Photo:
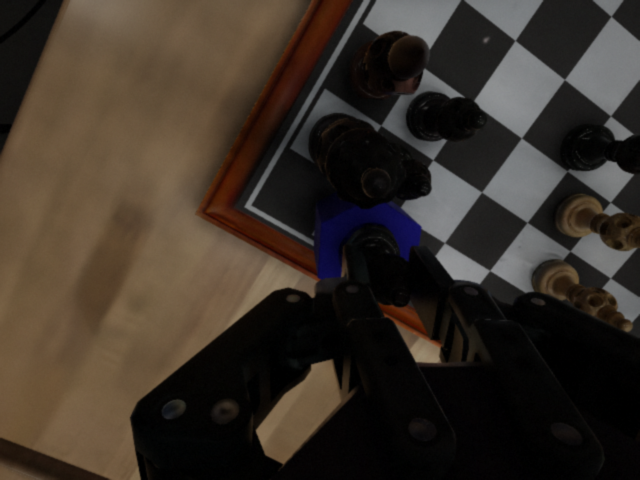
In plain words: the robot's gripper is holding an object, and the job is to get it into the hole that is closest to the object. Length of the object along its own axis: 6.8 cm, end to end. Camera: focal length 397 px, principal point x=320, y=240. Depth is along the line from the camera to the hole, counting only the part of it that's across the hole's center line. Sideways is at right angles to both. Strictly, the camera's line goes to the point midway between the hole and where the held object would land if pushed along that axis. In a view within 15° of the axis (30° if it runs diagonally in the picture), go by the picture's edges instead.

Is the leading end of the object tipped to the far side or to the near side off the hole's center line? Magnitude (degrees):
Far side, 7°

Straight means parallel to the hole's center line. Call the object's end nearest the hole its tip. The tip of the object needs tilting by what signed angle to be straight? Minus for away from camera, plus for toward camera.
+7°

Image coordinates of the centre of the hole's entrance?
x=369, y=252

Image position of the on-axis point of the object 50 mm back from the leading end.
x=390, y=282

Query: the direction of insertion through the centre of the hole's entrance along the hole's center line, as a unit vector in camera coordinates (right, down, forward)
[-0.06, -0.31, 0.95]

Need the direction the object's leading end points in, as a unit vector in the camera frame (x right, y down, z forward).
[-0.02, -0.19, 0.98]

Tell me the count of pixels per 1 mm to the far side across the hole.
1.8

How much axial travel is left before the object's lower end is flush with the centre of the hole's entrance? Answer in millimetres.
4.6 mm

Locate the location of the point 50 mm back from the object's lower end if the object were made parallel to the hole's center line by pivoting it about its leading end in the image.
x=395, y=297

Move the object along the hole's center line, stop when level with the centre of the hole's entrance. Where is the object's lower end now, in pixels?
x=370, y=250
